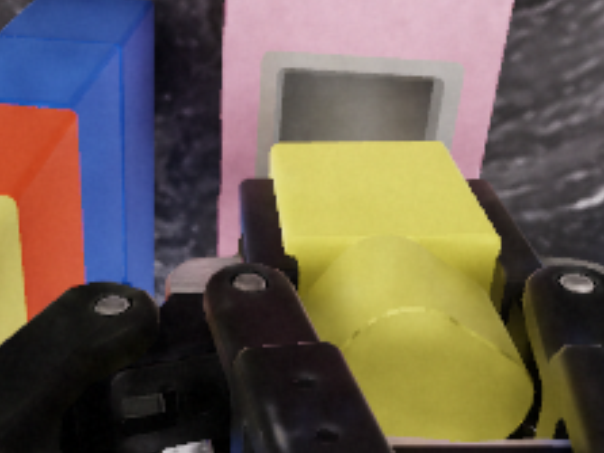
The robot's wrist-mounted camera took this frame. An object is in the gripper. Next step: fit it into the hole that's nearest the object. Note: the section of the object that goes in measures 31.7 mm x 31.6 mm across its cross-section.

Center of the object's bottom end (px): (351, 219)
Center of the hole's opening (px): (351, 148)
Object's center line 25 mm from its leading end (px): (372, 286)
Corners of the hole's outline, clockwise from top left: (277, 67), (446, 77), (421, 225), (268, 211)
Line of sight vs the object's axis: 28 degrees
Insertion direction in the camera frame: [0.19, -0.53, 0.83]
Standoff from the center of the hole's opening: 37.3 mm
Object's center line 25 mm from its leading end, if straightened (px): (348, 290)
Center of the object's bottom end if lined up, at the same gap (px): (347, 228)
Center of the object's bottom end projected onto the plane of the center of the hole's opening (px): (355, 140)

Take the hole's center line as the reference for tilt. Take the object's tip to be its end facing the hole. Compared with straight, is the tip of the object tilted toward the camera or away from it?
The tip is tilted 2° away from the camera.

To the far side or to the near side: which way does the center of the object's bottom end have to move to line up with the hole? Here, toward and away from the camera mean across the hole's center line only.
Far side

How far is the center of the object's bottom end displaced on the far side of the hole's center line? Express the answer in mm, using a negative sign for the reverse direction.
-1.9

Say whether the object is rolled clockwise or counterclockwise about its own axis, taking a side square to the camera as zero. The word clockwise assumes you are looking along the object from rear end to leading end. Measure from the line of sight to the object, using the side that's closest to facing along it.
Clockwise

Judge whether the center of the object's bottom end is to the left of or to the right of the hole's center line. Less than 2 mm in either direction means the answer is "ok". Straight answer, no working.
ok

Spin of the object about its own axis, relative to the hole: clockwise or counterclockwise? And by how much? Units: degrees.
2 degrees counterclockwise

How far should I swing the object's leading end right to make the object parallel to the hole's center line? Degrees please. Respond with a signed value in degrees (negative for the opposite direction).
+9

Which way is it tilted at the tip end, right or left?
left
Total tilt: 9 degrees
